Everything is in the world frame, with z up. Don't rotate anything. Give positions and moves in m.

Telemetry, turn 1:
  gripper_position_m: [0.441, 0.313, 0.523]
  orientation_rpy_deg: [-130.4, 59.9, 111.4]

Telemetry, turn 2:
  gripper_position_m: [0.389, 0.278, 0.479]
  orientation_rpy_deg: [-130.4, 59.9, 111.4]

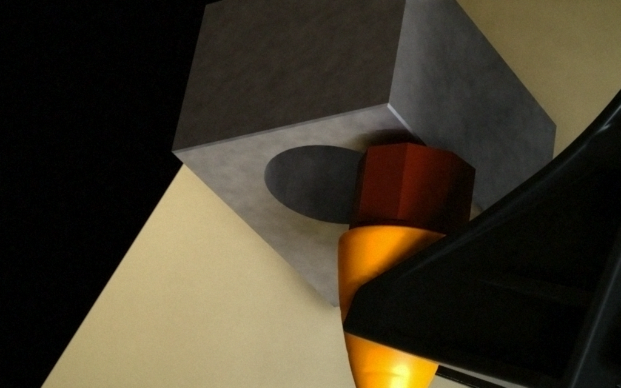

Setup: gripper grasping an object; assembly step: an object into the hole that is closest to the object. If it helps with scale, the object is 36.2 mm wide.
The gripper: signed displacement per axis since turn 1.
[-0.052, -0.035, -0.044]
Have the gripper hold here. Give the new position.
[0.389, 0.278, 0.479]
